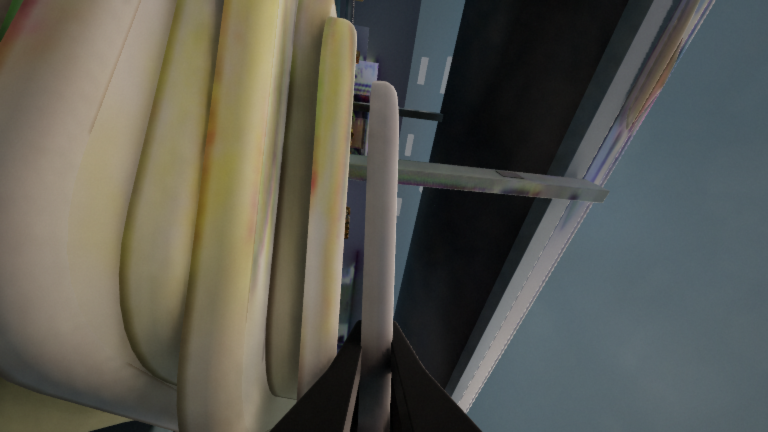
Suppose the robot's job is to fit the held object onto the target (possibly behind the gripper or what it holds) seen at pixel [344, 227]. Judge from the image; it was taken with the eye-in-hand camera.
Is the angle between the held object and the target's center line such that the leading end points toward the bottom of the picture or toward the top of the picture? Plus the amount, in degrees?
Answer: Down, 1°
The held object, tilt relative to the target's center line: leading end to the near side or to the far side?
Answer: Far side
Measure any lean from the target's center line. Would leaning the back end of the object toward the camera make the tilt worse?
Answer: Yes
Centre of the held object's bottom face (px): [370, 252]
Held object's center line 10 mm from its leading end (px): [383, 253]
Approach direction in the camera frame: [-0.99, -0.06, -0.16]
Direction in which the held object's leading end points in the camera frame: [-1.00, -0.03, -0.03]
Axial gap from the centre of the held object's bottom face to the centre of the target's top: 22 mm
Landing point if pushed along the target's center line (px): [342, 251]
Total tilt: 8°
